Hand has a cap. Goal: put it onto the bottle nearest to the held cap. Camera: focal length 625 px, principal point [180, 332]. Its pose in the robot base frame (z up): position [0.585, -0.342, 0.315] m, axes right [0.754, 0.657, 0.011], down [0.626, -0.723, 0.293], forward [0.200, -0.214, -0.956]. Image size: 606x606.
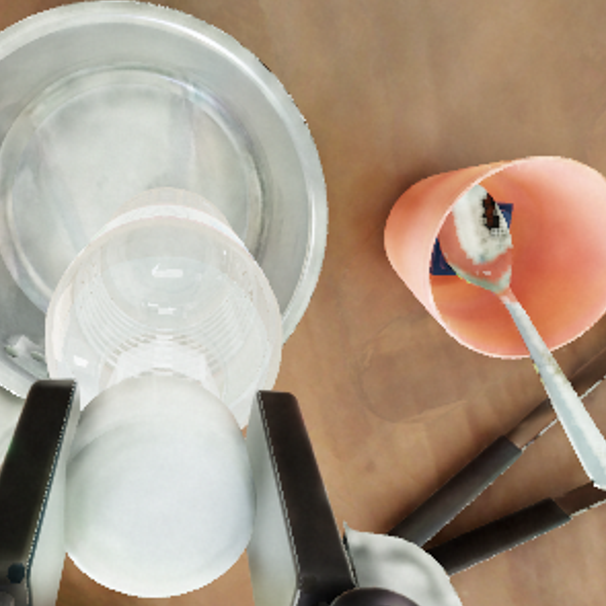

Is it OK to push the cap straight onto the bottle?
Not yet. Shift the cap 2 mm away from the camera. Then push it straight on.
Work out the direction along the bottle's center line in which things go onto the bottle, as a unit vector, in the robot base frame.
[0.00, 0.00, -1.00]
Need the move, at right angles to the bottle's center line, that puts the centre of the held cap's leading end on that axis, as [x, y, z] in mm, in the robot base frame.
[1.3, -1.0, 0.0]
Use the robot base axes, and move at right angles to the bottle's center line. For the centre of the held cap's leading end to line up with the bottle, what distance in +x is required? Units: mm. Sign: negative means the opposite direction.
1
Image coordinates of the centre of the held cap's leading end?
[156, 458]
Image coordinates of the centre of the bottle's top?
[160, 417]
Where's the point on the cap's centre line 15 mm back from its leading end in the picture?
[155, 507]
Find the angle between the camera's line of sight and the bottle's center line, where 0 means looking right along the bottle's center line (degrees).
25°
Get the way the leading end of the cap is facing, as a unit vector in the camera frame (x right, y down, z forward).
[-0.03, -0.27, 0.96]
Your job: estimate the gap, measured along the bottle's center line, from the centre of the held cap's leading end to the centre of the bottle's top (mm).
20 mm
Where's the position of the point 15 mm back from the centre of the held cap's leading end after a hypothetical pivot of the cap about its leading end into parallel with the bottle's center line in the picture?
[153, 509]
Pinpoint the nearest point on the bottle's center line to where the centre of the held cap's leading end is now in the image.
[158, 467]
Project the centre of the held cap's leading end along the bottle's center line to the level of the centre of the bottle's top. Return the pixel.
[158, 409]
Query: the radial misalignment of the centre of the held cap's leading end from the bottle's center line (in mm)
2 mm
